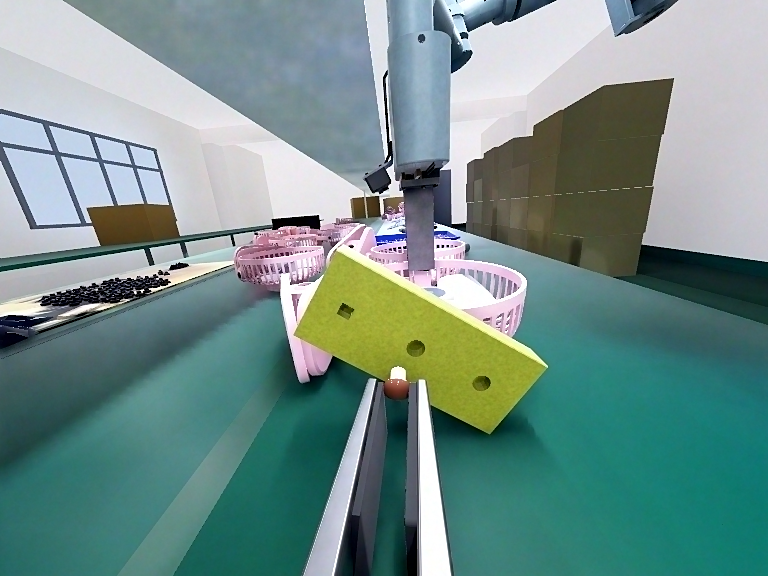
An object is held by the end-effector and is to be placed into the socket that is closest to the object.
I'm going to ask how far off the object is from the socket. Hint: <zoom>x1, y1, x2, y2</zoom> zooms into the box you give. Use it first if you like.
<zoom>350, 320, 450, 420</zoom>
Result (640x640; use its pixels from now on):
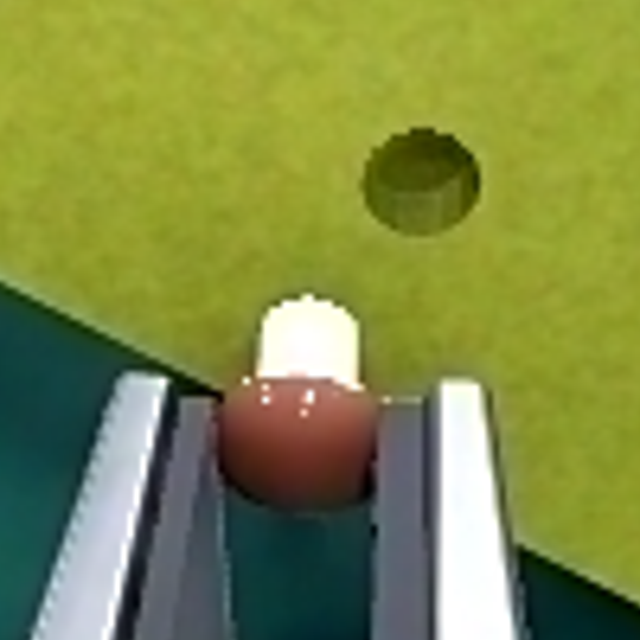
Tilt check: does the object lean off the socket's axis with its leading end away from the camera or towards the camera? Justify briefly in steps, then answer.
If it were straight, the object would be seen about 34° from end-on
It's seen about 48° from end-on
Its back end leans 48 - 34 = 14° away from the camera, so its leading end points towards the camera
So: Towards
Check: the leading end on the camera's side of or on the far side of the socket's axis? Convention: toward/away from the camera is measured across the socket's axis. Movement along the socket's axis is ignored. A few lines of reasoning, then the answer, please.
Leading end at (309, 333), socket at (421, 183)
Gap along the axis ≈ 23.5 mm
Pushed straight in, it lands at (303, 170)
Its miss has a component of 23.5 px towards the camera
Scale that way ≈ 10.65 px/mm
Offset = 23.5 / 10.65 = 2.2 mm
So: Camera's side
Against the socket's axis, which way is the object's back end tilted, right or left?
Left
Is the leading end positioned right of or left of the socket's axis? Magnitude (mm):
9.7 mm left
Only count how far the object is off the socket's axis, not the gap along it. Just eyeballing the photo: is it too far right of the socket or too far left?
It's too far left.
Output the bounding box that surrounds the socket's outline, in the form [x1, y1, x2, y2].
[361, 130, 480, 236]
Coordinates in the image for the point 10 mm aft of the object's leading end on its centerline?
(302, 451)
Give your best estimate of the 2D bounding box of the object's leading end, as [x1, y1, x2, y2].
[261, 299, 357, 367]
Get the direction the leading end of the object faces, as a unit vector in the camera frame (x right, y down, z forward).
[0.10, -0.50, 0.86]
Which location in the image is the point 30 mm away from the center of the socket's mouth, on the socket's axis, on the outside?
(458, 406)
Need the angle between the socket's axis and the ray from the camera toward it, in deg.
30
